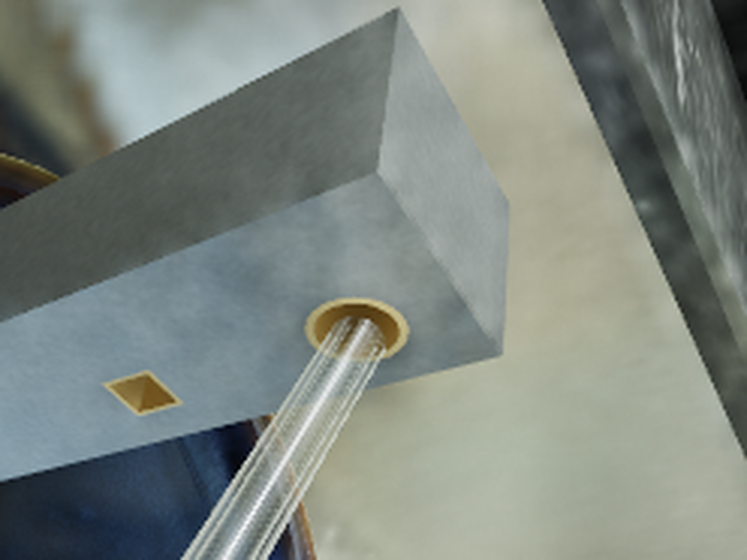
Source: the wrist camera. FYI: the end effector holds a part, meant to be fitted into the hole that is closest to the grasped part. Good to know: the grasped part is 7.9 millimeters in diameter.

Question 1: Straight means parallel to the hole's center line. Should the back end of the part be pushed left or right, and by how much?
Right, 13°

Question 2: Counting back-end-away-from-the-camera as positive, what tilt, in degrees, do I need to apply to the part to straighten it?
20 degrees

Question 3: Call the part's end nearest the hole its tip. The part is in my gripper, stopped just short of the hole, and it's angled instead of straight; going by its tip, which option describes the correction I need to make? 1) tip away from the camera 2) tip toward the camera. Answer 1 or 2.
2
